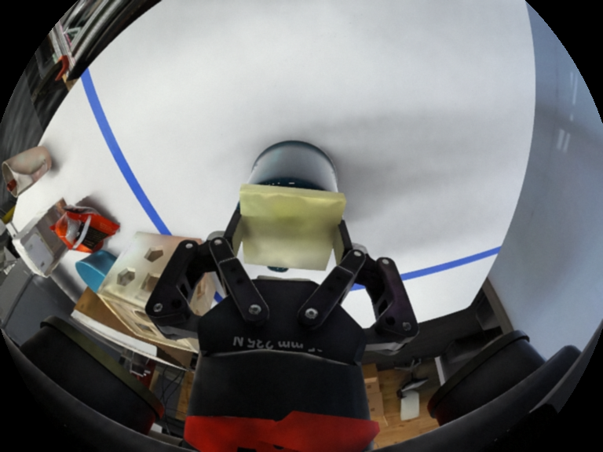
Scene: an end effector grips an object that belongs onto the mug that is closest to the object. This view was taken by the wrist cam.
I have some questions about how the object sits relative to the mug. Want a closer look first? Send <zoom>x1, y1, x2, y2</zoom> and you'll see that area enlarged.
<zoom>190, 120, 370, 300</zoom>
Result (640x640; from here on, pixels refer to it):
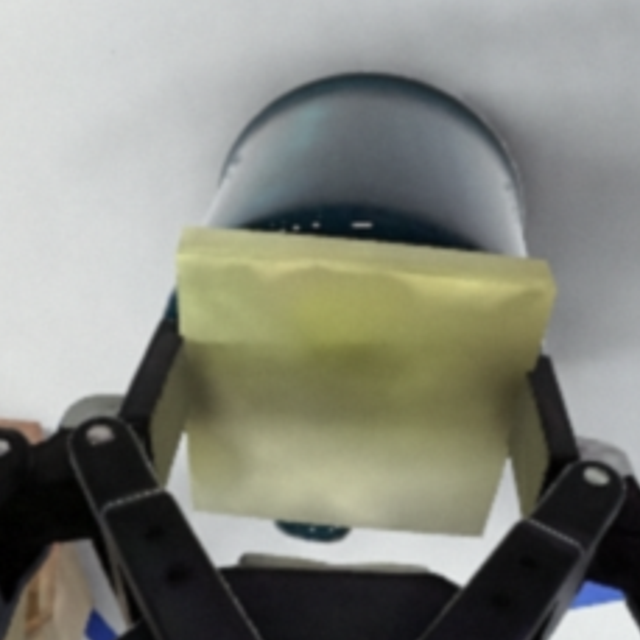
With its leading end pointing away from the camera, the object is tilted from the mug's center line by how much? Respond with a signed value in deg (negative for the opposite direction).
0
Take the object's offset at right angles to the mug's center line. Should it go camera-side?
No.
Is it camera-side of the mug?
Yes.
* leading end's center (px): (348, 384)
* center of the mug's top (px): (347, 392)
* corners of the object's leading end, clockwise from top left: (183, 219), (547, 261), (476, 511), (195, 480)
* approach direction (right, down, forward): [0.03, -0.62, 0.78]
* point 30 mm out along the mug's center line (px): (336, 482)
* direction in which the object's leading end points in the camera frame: [0.02, -0.62, 0.78]
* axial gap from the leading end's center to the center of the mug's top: 2.5 mm
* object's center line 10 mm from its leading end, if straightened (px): (345, 412)
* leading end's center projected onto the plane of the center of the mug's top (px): (349, 378)
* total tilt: 0 deg
